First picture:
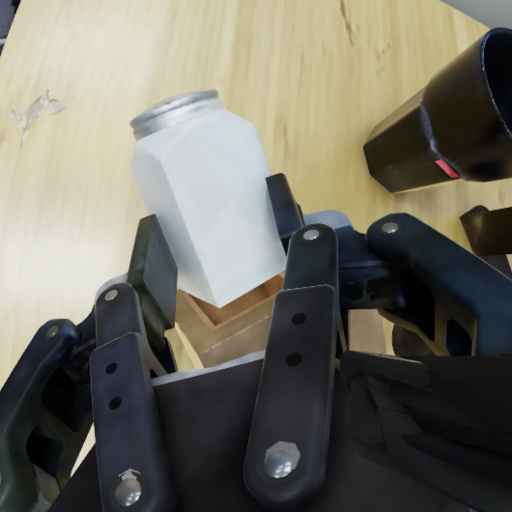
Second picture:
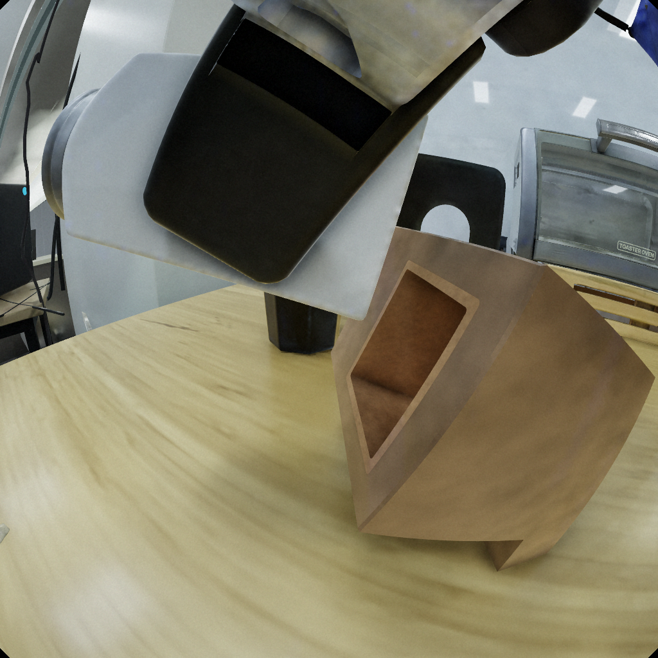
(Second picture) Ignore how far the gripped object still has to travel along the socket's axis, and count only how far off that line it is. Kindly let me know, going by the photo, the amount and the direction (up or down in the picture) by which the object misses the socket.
Up, 23 mm

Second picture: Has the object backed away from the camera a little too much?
No

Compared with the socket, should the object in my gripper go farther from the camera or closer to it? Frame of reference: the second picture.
It should go farther from the camera.

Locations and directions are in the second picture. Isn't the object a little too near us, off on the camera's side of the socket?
Yes

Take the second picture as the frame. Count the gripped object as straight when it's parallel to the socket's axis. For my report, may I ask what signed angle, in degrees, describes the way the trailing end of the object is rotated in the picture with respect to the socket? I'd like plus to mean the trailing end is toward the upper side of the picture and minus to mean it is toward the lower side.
-6°

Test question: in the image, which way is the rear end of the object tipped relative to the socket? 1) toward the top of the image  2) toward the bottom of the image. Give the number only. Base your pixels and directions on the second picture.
2

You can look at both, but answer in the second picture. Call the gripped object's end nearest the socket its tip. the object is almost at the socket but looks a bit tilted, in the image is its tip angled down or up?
its tip is angled up.

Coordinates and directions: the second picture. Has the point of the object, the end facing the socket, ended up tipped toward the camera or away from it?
Toward the camera

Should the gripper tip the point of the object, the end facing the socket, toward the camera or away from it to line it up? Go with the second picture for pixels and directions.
Away from it
